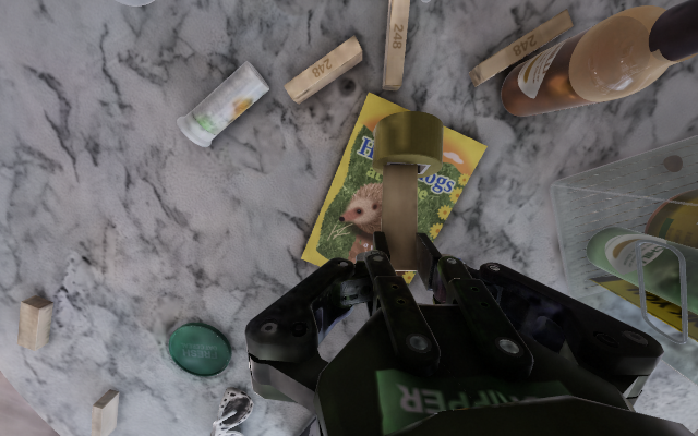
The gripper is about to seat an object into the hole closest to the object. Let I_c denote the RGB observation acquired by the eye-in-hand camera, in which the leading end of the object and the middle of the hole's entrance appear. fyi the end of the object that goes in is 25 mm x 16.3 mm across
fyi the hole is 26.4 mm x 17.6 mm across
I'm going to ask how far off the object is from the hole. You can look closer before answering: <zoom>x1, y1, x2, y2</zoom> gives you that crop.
<zoom>330, 120, 490, 280</zoom>
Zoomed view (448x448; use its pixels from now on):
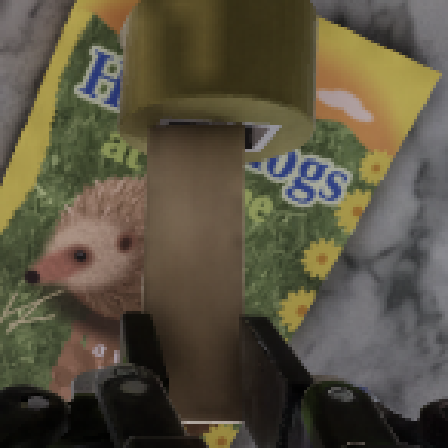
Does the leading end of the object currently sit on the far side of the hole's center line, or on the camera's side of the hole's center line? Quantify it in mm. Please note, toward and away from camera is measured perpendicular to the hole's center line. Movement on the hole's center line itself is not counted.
Can't tell exactly from this view: somewhere between 8.0 mm to the camera's side and 2.0 mm to the far side. I'd look again from closer, or from another side.
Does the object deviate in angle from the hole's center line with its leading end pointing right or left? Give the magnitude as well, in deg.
Left, 3.7°
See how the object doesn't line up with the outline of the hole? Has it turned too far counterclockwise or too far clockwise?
counterclockwise
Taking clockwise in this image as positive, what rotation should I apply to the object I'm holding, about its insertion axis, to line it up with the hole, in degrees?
+6.3°
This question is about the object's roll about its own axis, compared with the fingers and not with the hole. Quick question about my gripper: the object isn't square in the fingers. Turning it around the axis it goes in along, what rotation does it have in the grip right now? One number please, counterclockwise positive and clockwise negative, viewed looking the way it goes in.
7.2°
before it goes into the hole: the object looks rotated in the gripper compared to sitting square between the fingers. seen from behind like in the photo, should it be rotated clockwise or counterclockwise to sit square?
clockwise
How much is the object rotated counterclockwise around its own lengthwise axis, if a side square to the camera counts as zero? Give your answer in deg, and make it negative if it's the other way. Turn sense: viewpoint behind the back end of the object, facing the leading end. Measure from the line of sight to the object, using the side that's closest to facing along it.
-4.4
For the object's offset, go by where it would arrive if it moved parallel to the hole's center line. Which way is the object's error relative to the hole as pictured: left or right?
Left
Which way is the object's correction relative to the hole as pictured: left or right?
Right
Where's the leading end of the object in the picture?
(193, 136)
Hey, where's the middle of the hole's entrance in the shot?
(212, 135)
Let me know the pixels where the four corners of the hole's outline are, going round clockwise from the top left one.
(169, 119), (270, 127), (252, 149), (159, 142)
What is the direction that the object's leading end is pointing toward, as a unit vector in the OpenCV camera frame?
[0.04, -0.97, 0.23]
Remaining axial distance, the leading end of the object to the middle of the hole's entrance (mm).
1.3 mm
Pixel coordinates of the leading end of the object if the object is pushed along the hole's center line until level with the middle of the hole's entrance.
(194, 131)
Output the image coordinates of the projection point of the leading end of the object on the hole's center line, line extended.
(212, 139)
